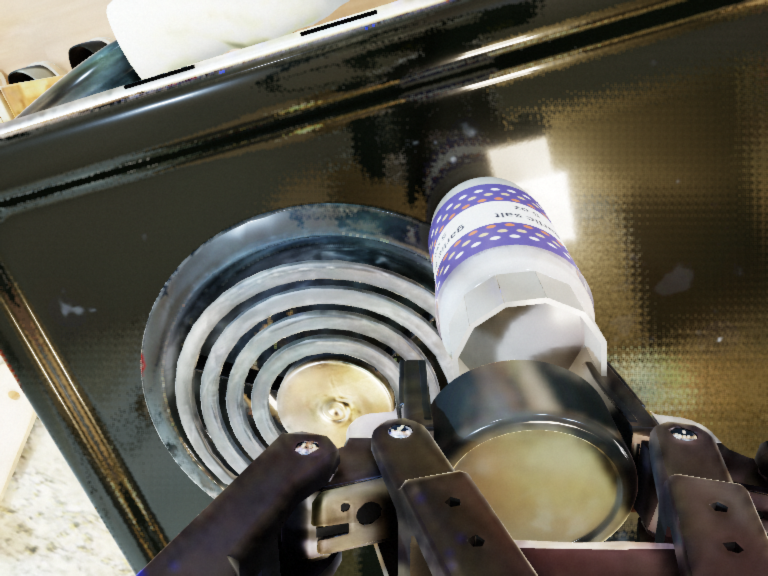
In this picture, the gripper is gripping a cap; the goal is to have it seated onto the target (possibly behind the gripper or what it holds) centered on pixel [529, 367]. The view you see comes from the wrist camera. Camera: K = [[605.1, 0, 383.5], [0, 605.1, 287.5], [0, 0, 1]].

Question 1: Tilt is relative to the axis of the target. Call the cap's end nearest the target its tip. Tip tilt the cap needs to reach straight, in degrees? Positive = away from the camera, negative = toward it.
+4°
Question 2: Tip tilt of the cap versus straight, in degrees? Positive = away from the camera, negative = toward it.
-4°
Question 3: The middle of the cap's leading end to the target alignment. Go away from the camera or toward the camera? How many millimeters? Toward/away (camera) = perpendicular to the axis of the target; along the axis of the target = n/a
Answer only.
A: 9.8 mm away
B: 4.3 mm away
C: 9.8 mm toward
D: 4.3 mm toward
C
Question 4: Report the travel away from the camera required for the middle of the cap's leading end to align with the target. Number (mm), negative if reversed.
-9.8
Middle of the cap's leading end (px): x=513, y=431
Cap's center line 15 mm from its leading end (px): x=525, y=477
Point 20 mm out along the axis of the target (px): x=545, y=414
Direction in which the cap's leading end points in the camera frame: [0.02, -0.47, 0.88]
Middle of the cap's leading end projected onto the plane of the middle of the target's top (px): x=507, y=405
